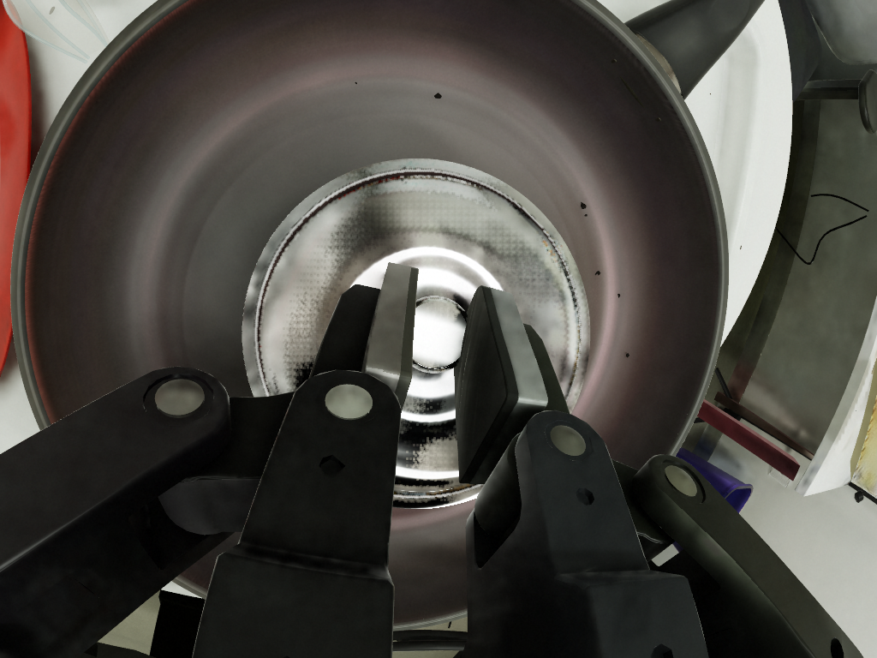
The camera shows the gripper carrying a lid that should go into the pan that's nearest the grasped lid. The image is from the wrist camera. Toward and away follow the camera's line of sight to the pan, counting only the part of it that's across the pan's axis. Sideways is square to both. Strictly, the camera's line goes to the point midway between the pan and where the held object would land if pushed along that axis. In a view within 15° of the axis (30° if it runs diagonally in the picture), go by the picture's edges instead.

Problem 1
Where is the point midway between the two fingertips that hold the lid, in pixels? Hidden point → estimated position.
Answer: (439, 312)
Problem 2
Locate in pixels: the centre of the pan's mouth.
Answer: (419, 390)
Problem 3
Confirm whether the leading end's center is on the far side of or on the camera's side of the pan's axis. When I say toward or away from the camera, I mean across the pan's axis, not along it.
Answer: camera's side
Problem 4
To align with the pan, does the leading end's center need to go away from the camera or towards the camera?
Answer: away
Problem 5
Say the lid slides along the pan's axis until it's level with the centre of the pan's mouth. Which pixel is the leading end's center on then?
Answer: (412, 316)
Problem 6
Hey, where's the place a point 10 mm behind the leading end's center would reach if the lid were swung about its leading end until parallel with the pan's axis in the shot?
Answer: (434, 347)
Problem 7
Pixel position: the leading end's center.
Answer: (424, 334)
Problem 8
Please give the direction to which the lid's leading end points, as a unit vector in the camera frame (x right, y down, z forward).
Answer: [-0.16, 0.01, 0.99]
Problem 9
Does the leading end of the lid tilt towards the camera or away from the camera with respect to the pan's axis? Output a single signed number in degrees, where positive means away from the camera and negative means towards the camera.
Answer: 19
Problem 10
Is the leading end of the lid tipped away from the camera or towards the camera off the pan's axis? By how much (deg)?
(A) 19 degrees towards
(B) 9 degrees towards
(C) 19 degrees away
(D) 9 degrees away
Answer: C
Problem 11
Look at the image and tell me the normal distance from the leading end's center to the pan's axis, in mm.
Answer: 25.3
